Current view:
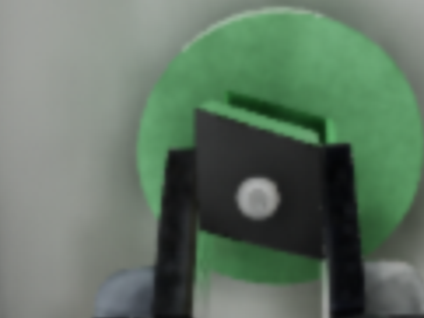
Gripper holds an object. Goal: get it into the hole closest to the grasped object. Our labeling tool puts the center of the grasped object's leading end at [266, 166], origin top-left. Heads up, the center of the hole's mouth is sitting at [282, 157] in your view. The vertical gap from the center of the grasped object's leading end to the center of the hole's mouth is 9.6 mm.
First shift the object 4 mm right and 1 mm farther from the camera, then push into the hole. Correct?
Not yet. Tilt the object's tail end 3° right and 8° farther from the camera, pivoting on its leading end. Then make that move, and push it straight in.

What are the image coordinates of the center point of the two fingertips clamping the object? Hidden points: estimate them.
[264, 170]

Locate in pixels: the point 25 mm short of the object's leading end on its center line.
[261, 187]

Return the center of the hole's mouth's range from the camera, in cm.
15.8 cm

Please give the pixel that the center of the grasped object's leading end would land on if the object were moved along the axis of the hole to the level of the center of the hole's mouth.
[265, 154]

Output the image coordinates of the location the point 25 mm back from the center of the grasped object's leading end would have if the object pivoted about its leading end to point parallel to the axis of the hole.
[270, 203]
